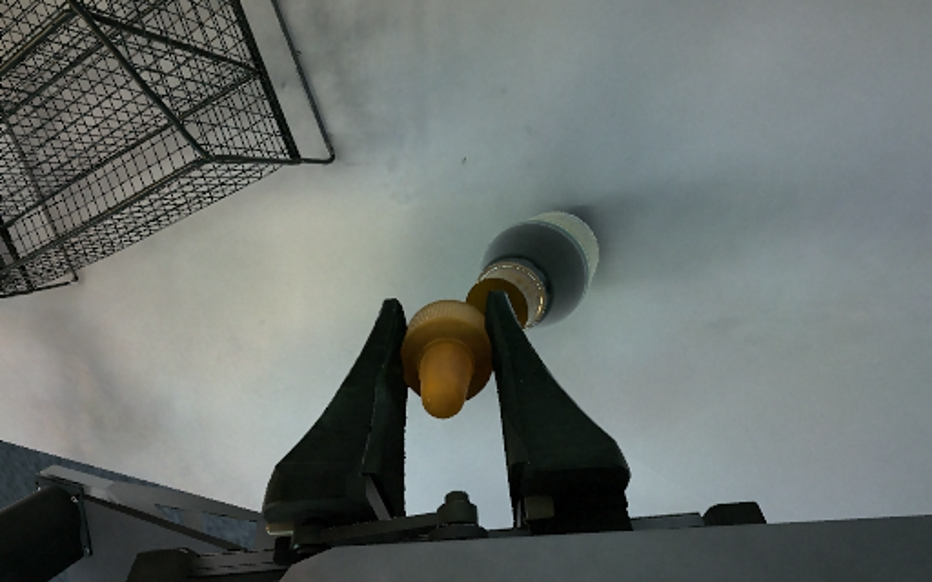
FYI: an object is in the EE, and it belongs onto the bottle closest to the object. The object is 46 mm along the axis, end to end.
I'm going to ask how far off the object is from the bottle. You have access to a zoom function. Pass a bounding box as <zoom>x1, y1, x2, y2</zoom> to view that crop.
<zoom>300, 220, 600, 520</zoom>
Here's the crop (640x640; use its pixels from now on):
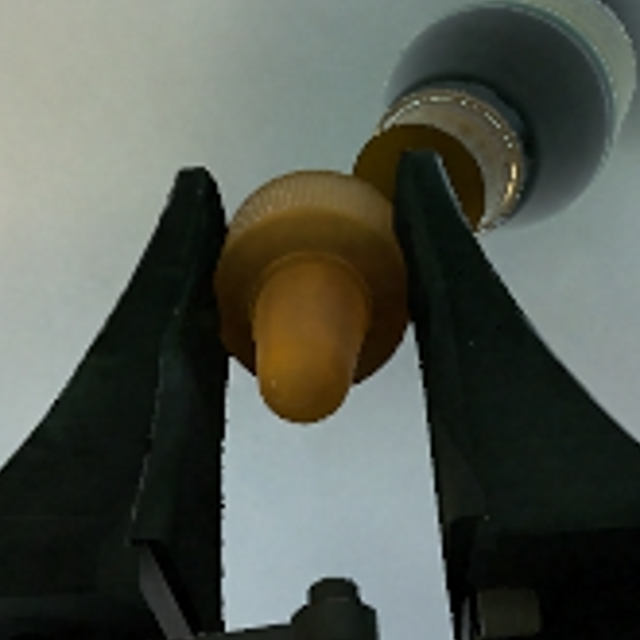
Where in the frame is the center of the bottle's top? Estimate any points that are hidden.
x=416, y=192
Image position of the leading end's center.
x=316, y=257
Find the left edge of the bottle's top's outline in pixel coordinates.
x=349, y=185
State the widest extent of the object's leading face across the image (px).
187
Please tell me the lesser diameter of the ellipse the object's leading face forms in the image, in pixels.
174
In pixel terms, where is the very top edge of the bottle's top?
x=417, y=122
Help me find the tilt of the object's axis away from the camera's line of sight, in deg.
21
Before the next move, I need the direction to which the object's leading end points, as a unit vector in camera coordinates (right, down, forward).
[0.00, -0.26, 0.97]
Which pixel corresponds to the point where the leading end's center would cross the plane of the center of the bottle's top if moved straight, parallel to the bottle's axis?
x=356, y=222
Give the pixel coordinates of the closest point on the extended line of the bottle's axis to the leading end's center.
x=382, y=224
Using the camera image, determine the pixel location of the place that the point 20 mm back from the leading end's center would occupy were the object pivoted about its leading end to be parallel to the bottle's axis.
x=266, y=300
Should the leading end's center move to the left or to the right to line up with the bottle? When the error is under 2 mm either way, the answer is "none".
right
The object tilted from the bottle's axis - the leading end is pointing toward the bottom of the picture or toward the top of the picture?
up
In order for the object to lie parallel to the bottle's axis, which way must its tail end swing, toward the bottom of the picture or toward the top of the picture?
up
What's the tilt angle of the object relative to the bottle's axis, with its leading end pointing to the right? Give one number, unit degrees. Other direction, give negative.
-19
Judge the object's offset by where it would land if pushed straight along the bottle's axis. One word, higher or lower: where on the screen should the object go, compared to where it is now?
higher
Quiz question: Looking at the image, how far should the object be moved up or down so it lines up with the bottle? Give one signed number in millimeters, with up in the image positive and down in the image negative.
+6.9 mm
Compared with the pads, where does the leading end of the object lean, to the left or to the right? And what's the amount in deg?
1° right
